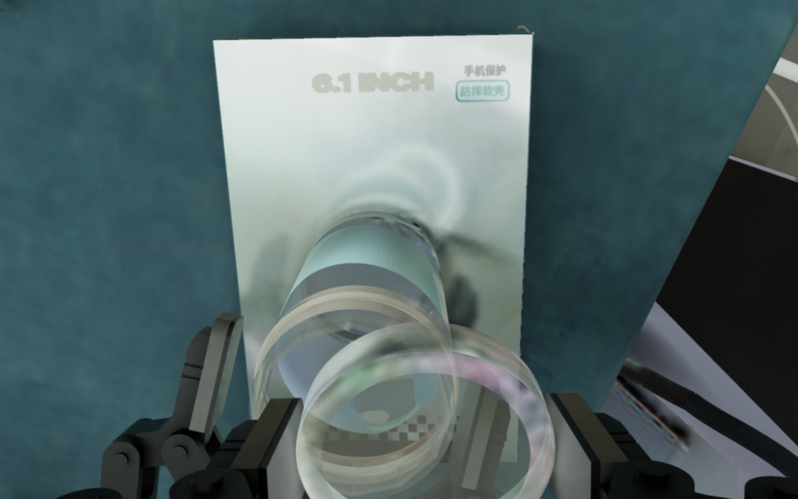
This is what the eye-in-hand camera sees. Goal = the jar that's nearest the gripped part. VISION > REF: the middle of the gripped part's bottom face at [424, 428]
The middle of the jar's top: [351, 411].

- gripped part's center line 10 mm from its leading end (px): [426, 458]
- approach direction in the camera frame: [0.01, -0.30, 0.95]
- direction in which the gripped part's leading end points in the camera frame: [0.00, -0.39, 0.92]
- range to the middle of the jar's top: 16.6 cm

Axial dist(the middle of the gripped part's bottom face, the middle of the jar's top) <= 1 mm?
no
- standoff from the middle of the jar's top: 13.4 mm
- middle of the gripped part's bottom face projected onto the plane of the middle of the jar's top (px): [422, 397]

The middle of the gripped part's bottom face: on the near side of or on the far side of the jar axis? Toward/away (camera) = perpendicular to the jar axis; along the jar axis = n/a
near side

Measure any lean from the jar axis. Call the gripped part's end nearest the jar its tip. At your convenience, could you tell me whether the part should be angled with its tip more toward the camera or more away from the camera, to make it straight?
Away

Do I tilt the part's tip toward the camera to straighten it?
No.

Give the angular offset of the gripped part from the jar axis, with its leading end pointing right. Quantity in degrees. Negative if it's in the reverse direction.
-1
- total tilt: 6 degrees
